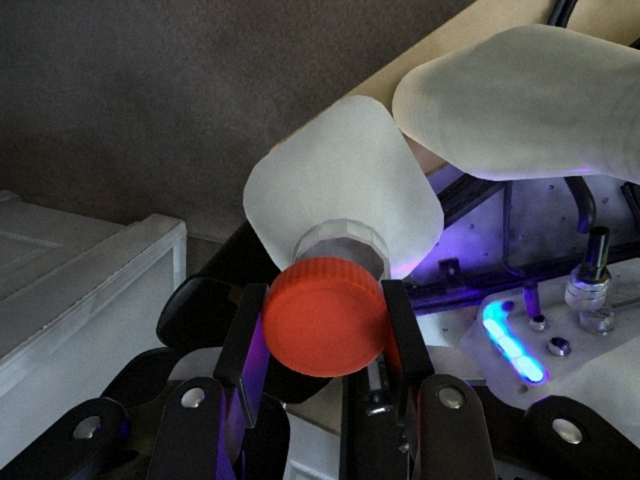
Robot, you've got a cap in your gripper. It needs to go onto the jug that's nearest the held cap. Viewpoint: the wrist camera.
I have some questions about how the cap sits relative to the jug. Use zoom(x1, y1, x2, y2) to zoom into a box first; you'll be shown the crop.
zoom(210, 180, 440, 410)
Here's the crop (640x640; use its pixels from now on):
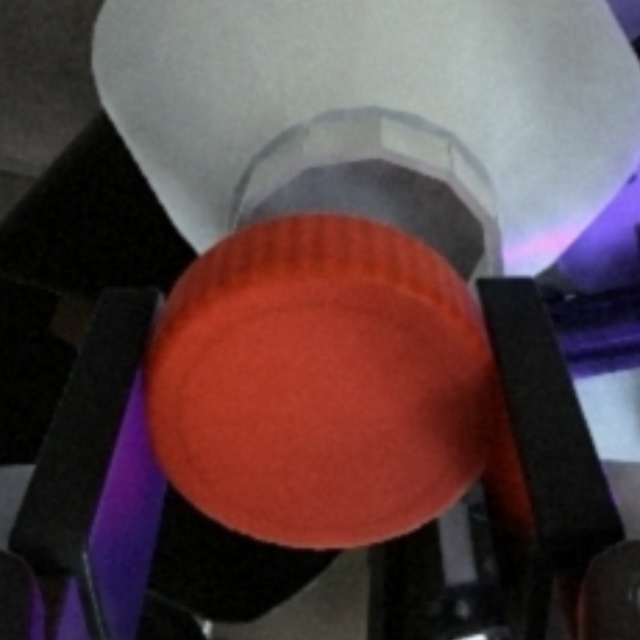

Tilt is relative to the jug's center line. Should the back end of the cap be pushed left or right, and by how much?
Left, 3°

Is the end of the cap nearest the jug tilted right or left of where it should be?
left

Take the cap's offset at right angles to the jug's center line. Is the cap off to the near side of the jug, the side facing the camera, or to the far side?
far

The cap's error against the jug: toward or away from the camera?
Away

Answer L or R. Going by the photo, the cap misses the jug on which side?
L

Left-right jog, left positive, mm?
-4.7 mm
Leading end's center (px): [320, 351]
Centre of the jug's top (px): [364, 276]
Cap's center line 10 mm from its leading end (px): [319, 406]
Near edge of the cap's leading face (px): [329, 206]
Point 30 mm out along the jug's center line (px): [358, 460]
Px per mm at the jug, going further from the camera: 7.0
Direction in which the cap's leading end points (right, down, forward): [0.03, -0.41, 0.91]
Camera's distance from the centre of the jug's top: 10.2 cm
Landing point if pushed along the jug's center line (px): [322, 334]
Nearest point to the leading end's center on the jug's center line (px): [364, 291]
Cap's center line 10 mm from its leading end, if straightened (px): [315, 407]
